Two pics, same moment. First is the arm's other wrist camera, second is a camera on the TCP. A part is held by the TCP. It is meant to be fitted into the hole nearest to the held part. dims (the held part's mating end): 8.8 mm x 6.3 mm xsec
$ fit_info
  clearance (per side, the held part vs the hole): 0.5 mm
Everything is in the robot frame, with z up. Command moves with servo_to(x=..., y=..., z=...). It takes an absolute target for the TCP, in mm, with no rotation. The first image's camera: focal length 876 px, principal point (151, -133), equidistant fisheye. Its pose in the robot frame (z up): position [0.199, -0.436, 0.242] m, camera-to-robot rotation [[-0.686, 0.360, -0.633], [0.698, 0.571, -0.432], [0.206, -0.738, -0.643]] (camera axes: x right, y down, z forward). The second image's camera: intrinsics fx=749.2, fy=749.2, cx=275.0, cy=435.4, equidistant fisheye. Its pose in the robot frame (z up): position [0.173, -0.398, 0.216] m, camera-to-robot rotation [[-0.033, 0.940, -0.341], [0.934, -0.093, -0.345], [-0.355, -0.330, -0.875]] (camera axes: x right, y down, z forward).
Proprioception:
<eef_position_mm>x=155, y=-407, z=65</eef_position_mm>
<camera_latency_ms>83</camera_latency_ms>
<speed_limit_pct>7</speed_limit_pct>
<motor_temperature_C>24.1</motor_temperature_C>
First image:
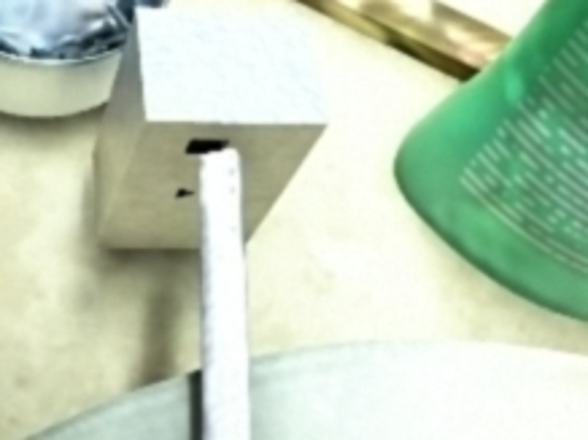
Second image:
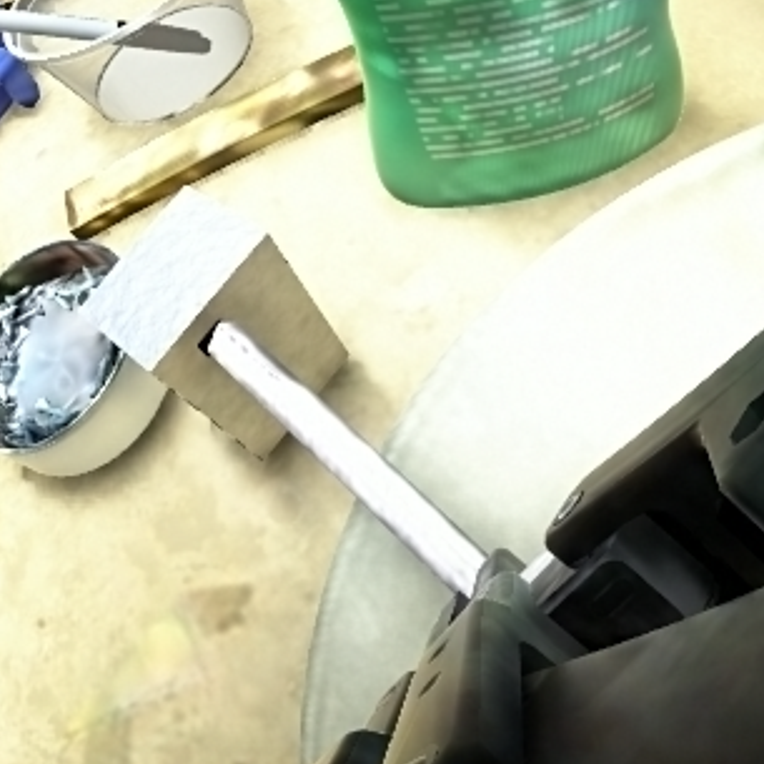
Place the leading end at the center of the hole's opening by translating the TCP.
servo_to(x=151, y=-413, z=57)
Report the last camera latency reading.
83 ms
